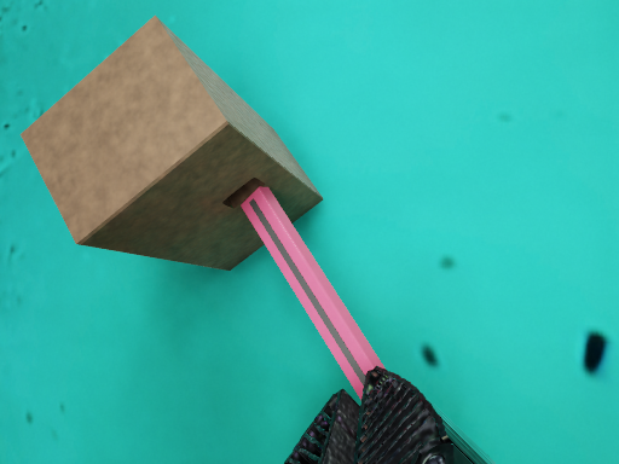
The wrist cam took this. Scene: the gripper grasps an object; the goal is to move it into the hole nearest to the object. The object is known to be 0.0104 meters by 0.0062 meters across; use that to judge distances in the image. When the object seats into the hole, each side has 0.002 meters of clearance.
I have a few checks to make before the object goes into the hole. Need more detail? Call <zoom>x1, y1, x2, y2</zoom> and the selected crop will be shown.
<zoom>180, 150, 310, 280</zoom>
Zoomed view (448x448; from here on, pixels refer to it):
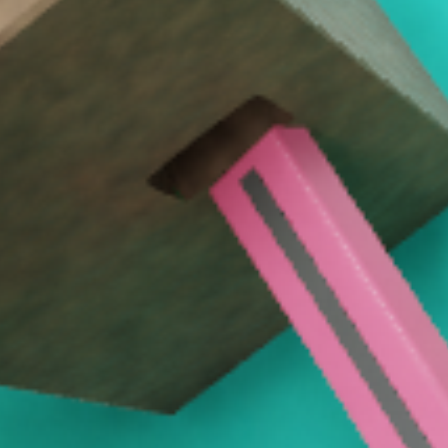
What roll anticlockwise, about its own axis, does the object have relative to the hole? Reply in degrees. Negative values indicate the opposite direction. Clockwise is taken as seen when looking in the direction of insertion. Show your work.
Across its leading end, its midline runs from [223, 190] to [288, 127]
Matched to the hole, that would run from [215, 189] to [295, 129]
So it's rolled about 17° anticlockwise
=> 17
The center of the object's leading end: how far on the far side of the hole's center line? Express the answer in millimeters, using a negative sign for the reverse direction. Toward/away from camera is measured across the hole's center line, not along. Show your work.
Leading end at [255, 159], hole at [219, 148]
Gap along the axis ≈ 0.9 mm
Pushed straight in, it lands at [250, 152]
Its miss has a component of 19.8 px further from the camera
Scale that way ≈ 4.14 px/mm
Offset = 19.8 / 4.14 = 4.8 mm
=> 4.8
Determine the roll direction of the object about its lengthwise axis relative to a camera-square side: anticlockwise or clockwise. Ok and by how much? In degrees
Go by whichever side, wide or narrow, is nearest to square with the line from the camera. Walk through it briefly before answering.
Across its leading end, its midline runs from [223, 190] to [288, 127]
Square to the camera, that would run from [211, 186] to [299, 132]
So it's rolled about 30° anticlockwise
=> 30 degrees anticlockwise
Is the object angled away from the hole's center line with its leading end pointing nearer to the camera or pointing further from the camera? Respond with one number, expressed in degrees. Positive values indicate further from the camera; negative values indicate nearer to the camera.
-1
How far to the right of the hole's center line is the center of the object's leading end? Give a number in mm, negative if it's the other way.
2.4
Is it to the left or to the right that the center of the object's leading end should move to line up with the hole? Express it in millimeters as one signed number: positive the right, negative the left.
-2.4
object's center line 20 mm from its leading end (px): [356, 317]
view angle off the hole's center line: 65 degrees
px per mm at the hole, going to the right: 10.1
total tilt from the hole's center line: 1 degree
